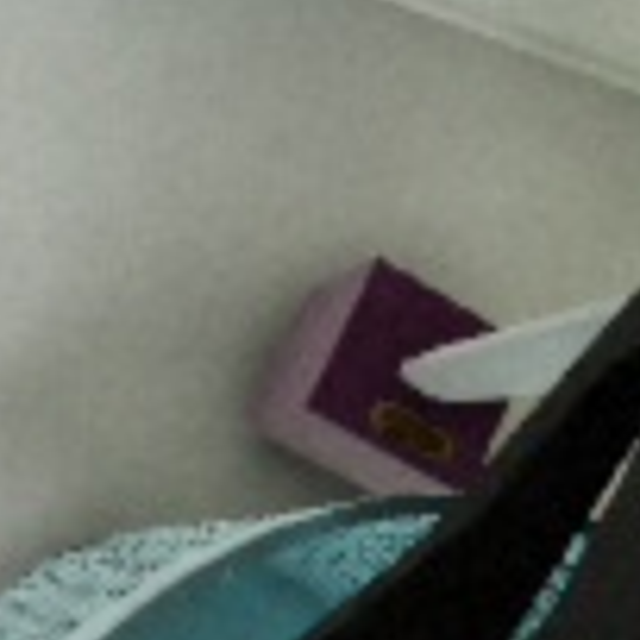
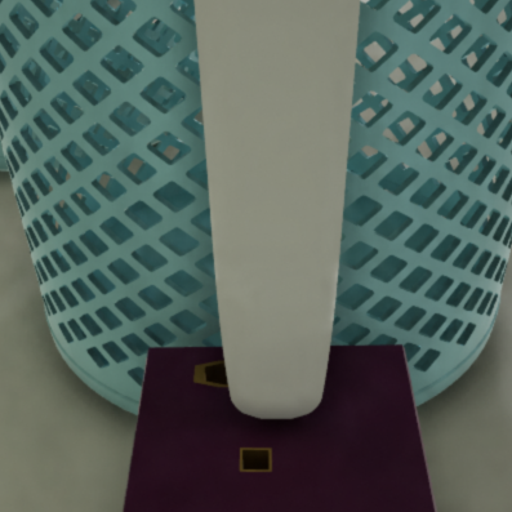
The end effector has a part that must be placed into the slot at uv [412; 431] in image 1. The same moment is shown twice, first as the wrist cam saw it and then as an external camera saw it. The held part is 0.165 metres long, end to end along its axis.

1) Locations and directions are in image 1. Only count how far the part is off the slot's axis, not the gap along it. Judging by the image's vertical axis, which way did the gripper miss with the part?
Up

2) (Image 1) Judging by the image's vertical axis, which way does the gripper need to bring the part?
Down

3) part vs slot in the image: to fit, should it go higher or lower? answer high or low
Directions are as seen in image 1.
low

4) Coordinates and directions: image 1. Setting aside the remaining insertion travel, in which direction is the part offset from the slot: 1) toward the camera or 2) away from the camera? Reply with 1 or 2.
2

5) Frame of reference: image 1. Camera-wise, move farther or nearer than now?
Nearer
